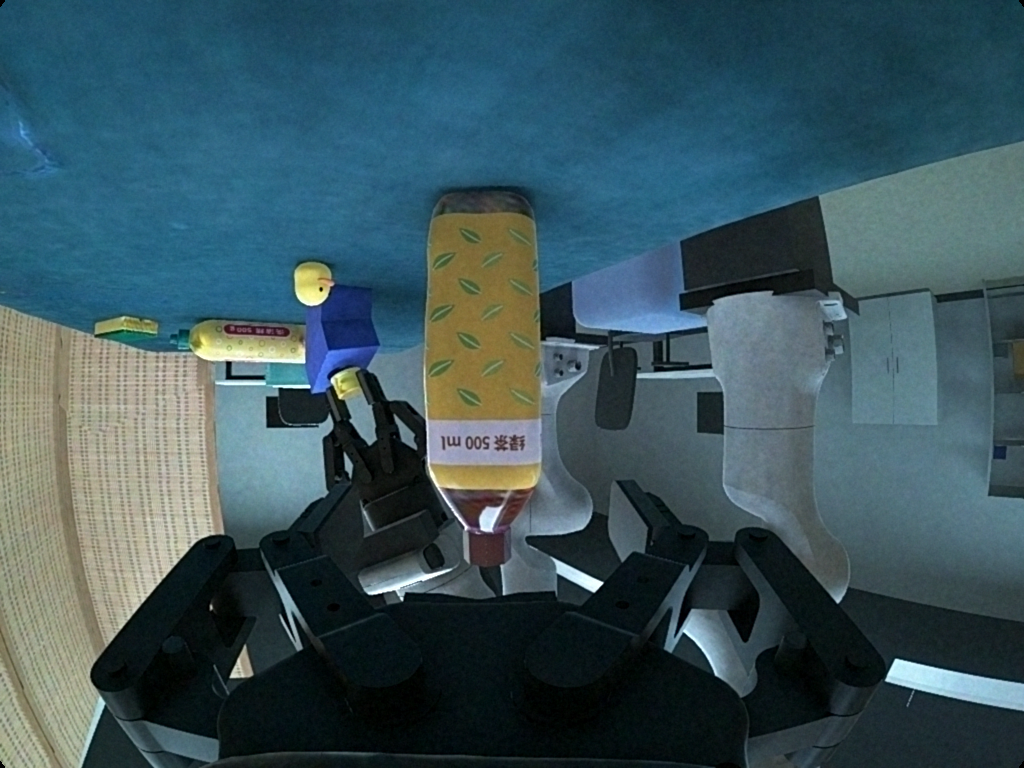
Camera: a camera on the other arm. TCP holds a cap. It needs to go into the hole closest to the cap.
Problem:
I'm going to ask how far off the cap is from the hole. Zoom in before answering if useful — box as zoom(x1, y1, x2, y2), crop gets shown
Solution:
zoom(300, 330, 400, 430)
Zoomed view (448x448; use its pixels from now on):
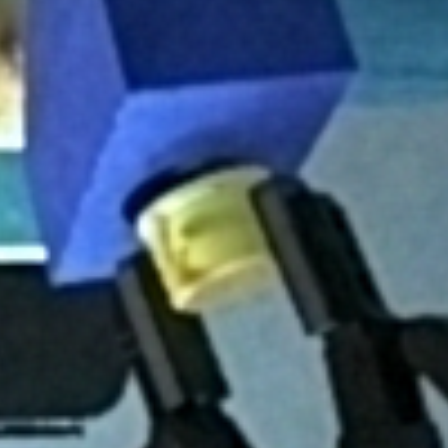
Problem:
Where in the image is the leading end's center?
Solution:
x=202, y=198
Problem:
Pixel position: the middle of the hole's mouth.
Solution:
x=188, y=193
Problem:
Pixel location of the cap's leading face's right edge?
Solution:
x=268, y=172
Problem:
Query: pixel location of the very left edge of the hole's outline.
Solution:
x=120, y=214
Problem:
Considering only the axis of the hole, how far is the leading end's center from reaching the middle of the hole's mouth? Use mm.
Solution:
9 mm
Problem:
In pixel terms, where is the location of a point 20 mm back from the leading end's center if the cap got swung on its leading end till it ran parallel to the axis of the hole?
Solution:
x=225, y=274
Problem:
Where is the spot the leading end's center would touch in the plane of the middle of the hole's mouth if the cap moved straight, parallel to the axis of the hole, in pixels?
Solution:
x=193, y=164
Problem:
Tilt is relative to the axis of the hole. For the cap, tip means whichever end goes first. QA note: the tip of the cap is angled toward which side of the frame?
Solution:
Left
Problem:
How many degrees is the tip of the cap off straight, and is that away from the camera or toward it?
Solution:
8°, toward the camera
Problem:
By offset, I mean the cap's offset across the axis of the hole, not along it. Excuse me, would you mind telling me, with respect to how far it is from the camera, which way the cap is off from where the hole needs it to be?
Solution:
Too near the camera
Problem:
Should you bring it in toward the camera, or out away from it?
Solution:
Out away from it
